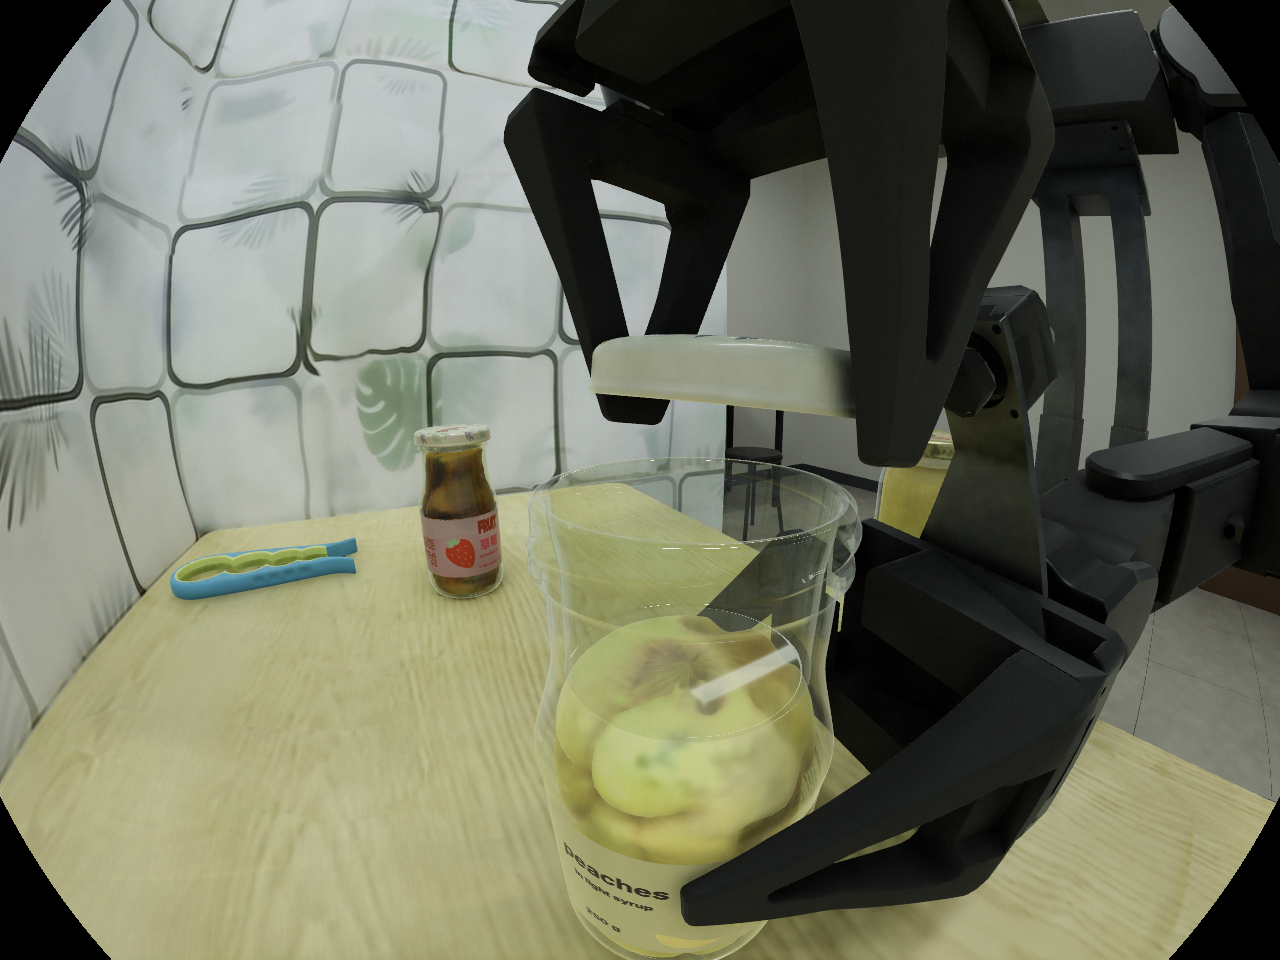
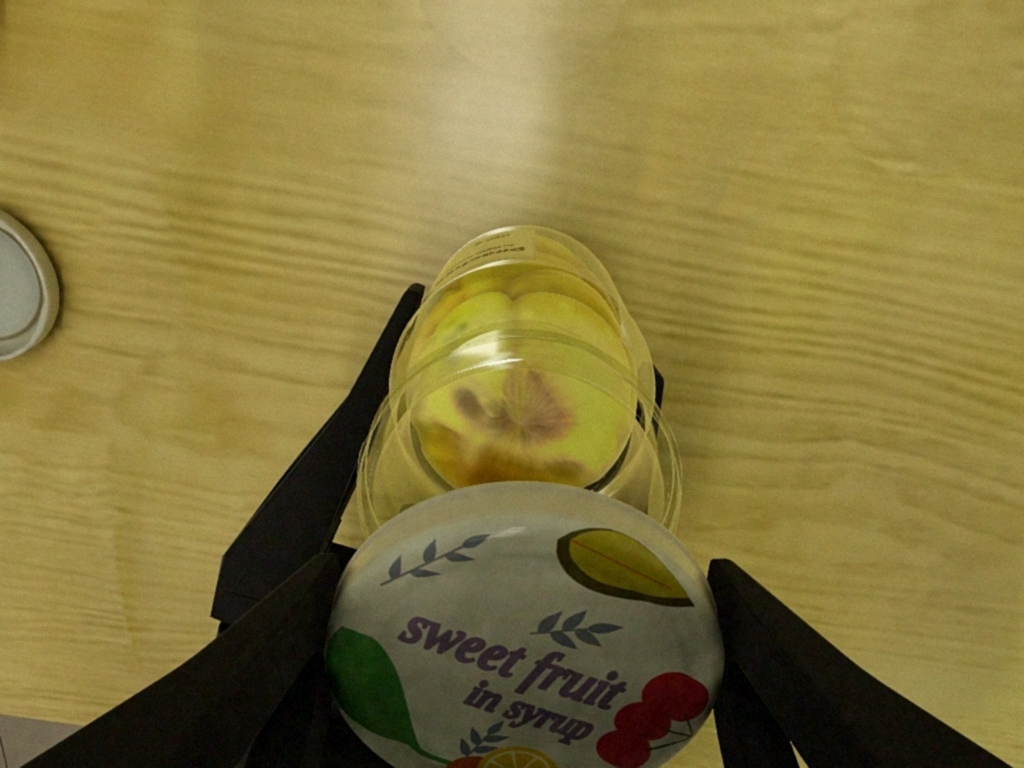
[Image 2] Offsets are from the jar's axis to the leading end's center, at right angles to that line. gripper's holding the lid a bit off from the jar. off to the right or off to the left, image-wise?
to the right
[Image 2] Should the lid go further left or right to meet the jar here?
left
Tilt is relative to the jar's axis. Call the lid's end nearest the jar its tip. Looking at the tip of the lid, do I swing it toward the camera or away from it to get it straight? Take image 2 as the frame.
Away
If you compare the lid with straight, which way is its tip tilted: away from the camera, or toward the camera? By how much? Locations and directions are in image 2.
Toward the camera, 5 degrees
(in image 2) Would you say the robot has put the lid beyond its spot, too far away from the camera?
Yes
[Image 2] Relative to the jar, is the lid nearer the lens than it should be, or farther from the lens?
Farther
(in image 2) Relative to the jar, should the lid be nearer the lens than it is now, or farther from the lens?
Nearer
